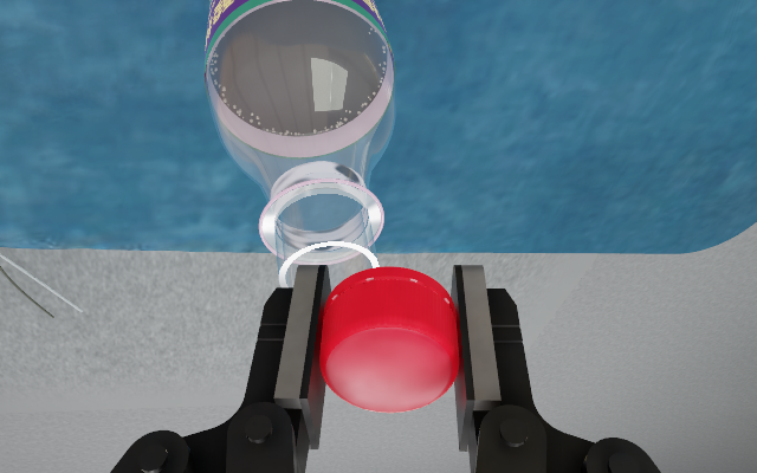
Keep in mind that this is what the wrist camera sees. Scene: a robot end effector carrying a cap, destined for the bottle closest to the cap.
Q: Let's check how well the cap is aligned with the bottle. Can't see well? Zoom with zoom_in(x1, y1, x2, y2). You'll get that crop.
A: zoom_in(200, 110, 500, 410)
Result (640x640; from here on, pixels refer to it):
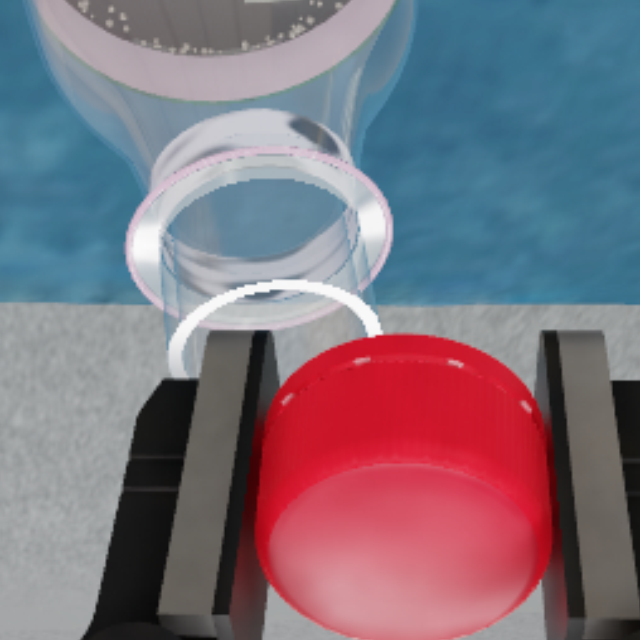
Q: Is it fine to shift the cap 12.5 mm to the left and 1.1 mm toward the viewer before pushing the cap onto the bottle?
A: Not yet. Swing the cap's rear end 9.2° to the right and 12.9° away from the viewer, pivoting on its leading end. Then make that move, and slide it straight on.
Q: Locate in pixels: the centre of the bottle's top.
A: [276, 351]
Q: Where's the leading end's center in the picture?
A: [404, 440]
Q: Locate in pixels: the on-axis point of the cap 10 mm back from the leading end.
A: [403, 508]
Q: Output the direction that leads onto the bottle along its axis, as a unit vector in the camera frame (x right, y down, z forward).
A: [-0.16, -0.74, 0.65]
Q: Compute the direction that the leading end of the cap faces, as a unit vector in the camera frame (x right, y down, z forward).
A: [0.02, -0.60, 0.80]
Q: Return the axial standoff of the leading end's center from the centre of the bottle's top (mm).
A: 14.4
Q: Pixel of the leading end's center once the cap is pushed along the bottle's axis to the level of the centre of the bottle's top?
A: [383, 338]
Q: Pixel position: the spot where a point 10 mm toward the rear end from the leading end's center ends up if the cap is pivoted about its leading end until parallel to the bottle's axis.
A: [420, 519]
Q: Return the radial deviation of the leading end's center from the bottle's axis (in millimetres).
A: 12.5
